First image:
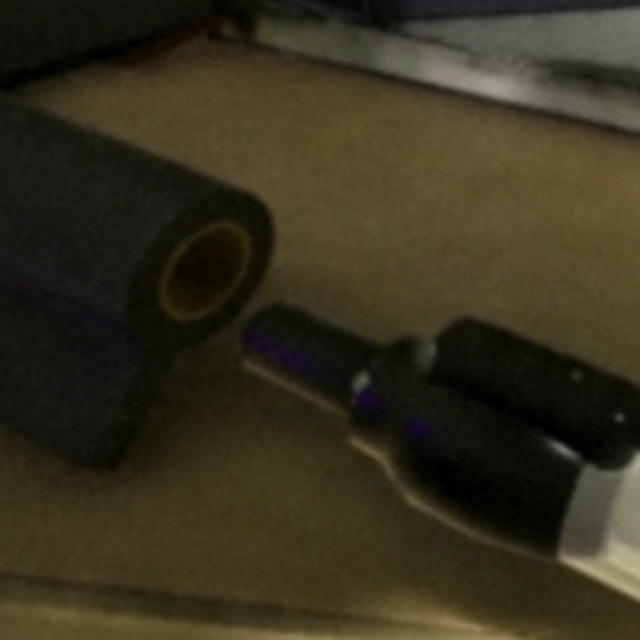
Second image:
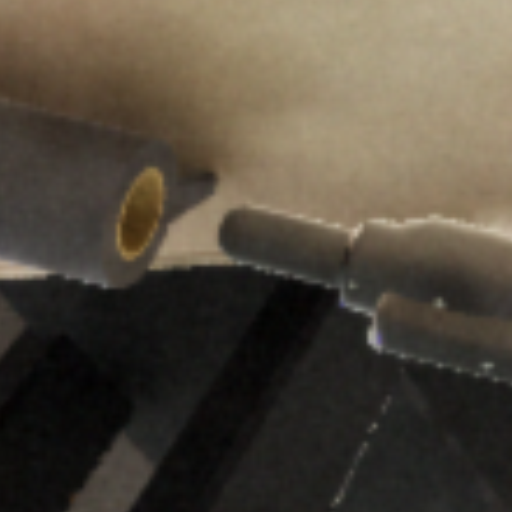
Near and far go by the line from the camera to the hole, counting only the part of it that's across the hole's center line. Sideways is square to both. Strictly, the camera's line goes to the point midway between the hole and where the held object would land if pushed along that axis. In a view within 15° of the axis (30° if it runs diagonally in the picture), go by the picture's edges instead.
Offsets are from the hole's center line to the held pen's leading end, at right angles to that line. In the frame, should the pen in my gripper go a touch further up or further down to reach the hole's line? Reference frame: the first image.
up
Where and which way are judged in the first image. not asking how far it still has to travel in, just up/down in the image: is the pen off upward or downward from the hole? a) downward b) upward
a
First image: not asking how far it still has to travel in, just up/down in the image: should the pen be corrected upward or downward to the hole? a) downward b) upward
b
